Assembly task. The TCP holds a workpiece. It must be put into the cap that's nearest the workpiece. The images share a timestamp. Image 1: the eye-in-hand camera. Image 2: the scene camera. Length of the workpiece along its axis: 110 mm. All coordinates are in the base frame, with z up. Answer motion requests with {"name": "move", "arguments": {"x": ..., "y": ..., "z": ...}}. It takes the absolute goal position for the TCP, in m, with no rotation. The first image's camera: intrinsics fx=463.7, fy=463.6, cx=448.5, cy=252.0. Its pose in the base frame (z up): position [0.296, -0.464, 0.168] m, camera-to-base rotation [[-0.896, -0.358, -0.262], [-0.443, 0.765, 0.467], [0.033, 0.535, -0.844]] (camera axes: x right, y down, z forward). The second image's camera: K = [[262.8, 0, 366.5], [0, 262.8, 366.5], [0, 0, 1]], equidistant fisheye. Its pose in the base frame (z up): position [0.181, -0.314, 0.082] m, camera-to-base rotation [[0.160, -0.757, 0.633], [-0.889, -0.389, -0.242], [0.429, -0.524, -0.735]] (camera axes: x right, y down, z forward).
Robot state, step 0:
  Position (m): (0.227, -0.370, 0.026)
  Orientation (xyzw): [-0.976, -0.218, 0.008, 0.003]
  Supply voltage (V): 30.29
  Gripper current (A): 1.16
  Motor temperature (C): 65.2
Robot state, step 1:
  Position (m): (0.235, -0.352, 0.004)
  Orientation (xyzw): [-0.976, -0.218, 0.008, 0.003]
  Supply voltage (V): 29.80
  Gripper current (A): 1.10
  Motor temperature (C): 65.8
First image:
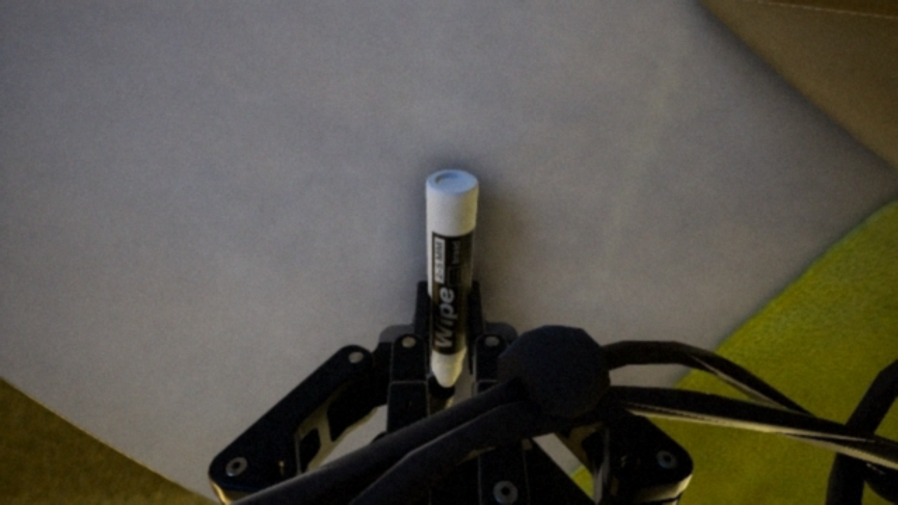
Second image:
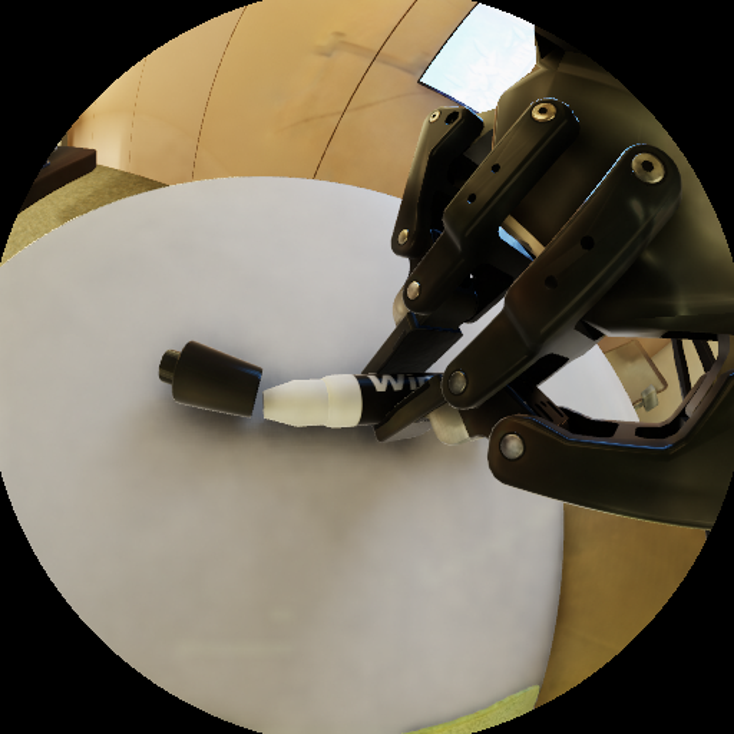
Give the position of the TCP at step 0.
(0.227, -0.370, 0.026)
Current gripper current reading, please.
1.10 A
